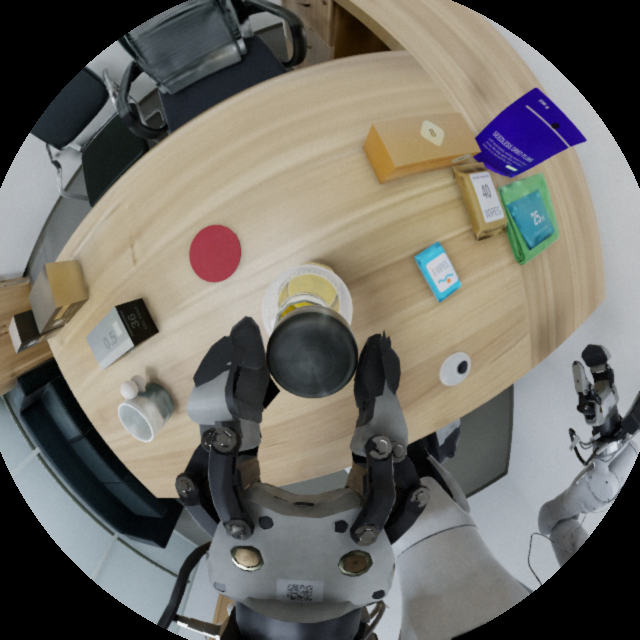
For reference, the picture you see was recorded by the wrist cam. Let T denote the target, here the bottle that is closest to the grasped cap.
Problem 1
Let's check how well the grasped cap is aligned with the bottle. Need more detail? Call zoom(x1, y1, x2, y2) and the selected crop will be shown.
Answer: zoom(250, 260, 390, 400)
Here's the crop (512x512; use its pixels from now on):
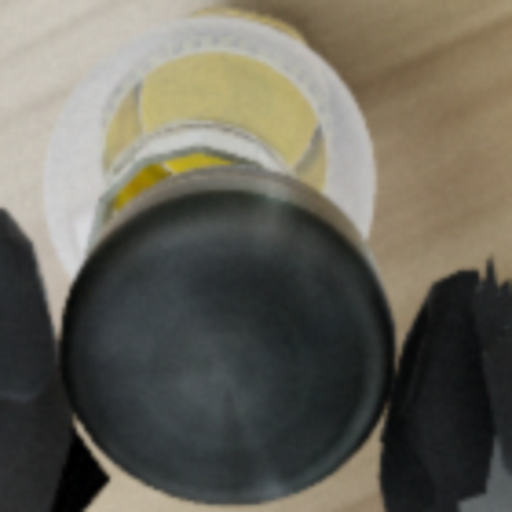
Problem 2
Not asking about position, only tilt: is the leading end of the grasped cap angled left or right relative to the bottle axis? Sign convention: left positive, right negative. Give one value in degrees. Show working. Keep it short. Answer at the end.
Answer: Leading end at (231, 312)
10 mm back along its center line: (228, 340)
If it were straight, that would be at (229, 340)
The difference has a component of 1.1 px left
At about 7.95 px/mm, that's 1.1 / 7.95 = 0.1 mm
Its back end leans asin(0.1 / 10) = 1° that way, so its leading end points right
Answer: -1
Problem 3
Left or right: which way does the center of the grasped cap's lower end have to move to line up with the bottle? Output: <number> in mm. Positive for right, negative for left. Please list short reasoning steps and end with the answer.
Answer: Leading end at (231, 312), bottle at (197, 257)
Gap along the axis ≈ 18.3 mm
Pushed straight on, it lands at (234, 271)
Its miss has a component of 38.1 px right
Scale that way ≈ 6.4 px/mm
Offset = 38.1 / 6.4 = 6.0 mm
Answer: -6.0
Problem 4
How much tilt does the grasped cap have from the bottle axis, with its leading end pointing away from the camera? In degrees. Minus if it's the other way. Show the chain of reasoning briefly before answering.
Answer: Leading end at (231, 312)
10 mm back along its center line: (228, 340)
If it were straight, that would be at (229, 340)
The difference has a component of 0.7 px away from the camera
At about 7.33 px/mm, that's 0.7 / 7.33 = 0.1 mm
Its back end leans asin(0.1 / 10) = 1° that way, so its leading end points towards the camera
Answer: -1
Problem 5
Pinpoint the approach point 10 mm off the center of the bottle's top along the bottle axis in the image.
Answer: (193, 277)
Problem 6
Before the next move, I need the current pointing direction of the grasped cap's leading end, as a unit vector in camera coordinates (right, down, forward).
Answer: [0.01, -0.26, 0.97]
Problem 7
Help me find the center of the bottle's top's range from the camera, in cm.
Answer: 13.6 cm
